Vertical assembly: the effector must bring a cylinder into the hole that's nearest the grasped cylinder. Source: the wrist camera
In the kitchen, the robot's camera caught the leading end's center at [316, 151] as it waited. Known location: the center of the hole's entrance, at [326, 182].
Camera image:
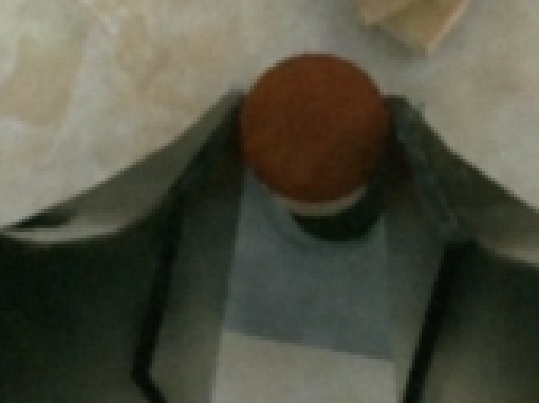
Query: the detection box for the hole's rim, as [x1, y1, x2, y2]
[265, 119, 388, 248]

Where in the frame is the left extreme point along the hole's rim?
[265, 182]

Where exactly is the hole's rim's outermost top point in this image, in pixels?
[325, 119]

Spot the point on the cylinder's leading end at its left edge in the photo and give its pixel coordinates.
[253, 150]

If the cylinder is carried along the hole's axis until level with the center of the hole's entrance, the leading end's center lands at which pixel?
[322, 153]

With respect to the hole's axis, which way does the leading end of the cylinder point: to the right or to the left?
Left

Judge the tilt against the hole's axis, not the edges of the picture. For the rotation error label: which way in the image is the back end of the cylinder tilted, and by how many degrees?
Right, 9.5°

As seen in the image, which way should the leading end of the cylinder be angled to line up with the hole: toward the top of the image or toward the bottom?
top

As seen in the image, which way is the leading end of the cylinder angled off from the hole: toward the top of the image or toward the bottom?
bottom

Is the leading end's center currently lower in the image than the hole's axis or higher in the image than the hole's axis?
Higher

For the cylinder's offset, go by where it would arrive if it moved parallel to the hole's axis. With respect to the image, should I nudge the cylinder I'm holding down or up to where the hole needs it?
down
